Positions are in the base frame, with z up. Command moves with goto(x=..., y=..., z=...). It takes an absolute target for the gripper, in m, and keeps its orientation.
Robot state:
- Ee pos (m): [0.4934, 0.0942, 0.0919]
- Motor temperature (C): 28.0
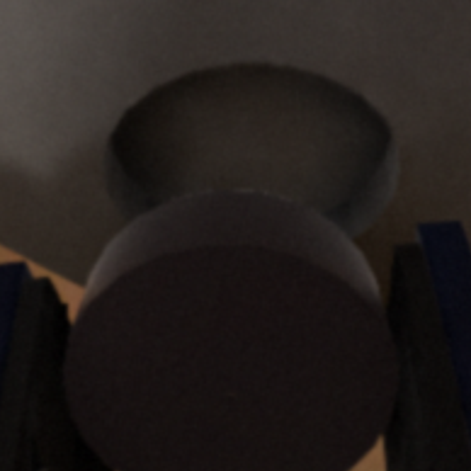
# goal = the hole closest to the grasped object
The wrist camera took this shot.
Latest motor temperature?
28.0 C
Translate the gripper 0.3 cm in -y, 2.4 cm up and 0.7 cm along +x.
goto(x=0.5004, y=0.0912, z=0.1159)
